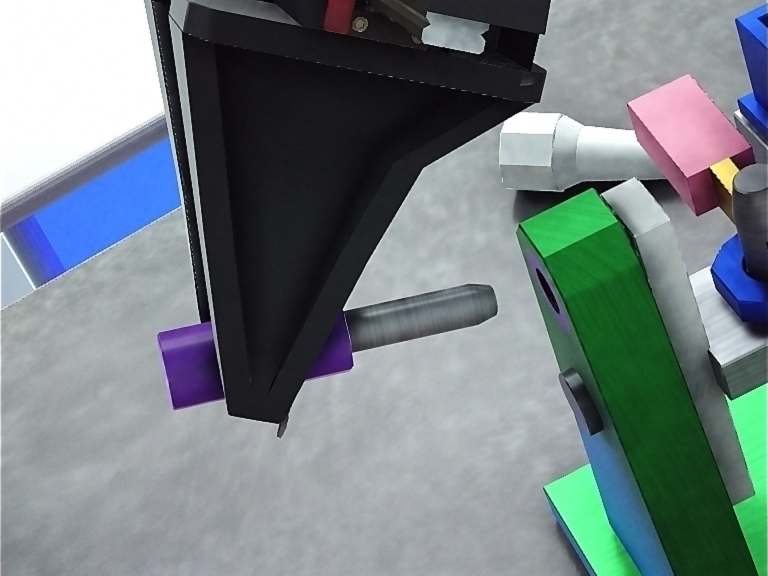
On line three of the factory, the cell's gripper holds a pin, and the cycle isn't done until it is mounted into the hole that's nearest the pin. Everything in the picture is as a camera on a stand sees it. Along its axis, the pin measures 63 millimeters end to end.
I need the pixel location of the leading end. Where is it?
[493, 299]
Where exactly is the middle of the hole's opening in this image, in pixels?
[548, 290]
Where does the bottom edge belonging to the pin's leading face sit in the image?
[497, 316]
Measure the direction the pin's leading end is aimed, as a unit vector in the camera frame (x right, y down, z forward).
[0.97, -0.21, 0.14]
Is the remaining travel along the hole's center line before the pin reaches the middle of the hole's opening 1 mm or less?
no
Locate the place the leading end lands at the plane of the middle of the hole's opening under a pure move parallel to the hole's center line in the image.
[541, 275]
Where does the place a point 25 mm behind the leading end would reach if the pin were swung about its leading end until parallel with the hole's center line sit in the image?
[376, 361]
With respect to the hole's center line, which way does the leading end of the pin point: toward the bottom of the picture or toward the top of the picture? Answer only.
down
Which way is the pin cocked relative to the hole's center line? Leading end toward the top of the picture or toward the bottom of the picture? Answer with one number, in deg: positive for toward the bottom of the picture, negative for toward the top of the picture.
+15
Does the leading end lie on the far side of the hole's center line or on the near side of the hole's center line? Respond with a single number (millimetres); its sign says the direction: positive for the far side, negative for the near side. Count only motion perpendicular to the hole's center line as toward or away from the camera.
-1.5
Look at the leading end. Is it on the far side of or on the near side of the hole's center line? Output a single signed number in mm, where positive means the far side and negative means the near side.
-1.5
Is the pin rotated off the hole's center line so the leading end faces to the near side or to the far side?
far side
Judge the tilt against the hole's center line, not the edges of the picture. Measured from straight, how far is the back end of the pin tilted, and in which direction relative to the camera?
6°, toward the camera
